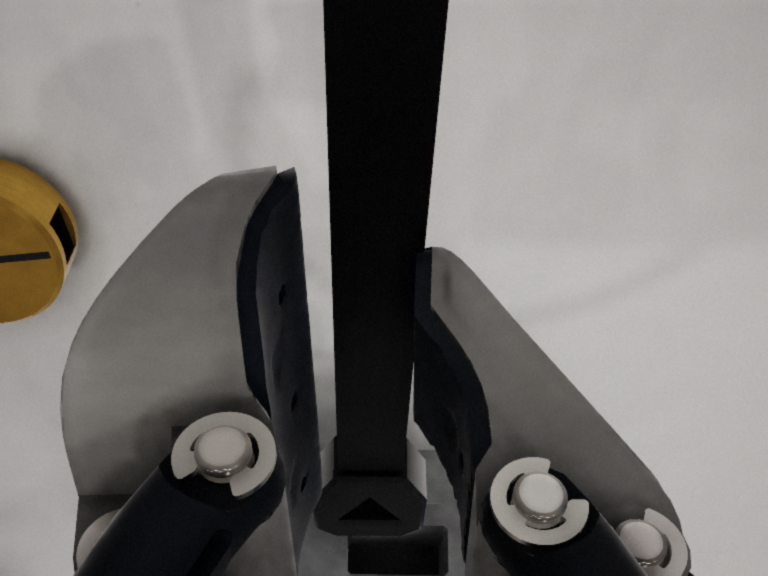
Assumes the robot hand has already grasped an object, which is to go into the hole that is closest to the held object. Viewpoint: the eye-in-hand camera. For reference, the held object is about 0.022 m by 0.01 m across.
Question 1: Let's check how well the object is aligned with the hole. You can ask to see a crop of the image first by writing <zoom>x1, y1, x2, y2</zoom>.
<zoom>170, 226, 520, 576</zoom>
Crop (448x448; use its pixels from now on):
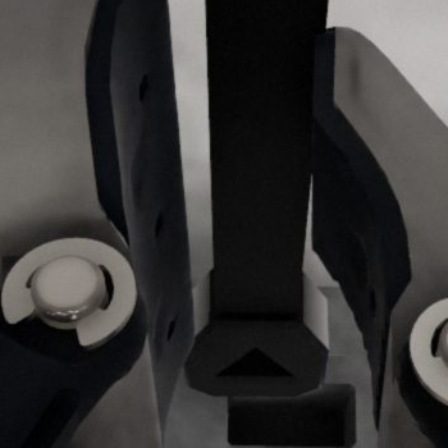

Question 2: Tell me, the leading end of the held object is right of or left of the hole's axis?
Left

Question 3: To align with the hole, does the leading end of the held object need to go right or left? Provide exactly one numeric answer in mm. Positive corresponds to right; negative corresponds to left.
+7

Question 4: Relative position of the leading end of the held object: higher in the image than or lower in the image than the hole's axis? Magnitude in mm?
3 mm higher

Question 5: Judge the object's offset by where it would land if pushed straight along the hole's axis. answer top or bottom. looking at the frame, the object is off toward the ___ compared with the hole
top

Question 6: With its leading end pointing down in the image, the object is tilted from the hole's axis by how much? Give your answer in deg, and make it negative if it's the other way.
+11

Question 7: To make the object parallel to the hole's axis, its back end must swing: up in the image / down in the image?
Down

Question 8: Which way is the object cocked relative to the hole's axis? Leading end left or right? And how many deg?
0 degrees
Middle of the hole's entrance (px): [291, 414]
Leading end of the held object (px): [254, 369]
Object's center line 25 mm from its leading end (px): [256, 300]
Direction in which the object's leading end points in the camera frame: [-0.03, 0.60, 0.80]

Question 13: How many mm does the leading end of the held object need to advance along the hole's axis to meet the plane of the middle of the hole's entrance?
Unclear when looking along the axis: about 5 to 28 mm. A side view would settle it.
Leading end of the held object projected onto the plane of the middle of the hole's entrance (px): [252, 395]
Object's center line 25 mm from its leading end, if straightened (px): [257, 332]
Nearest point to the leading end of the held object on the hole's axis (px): [298, 390]
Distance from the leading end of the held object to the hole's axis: 8 mm
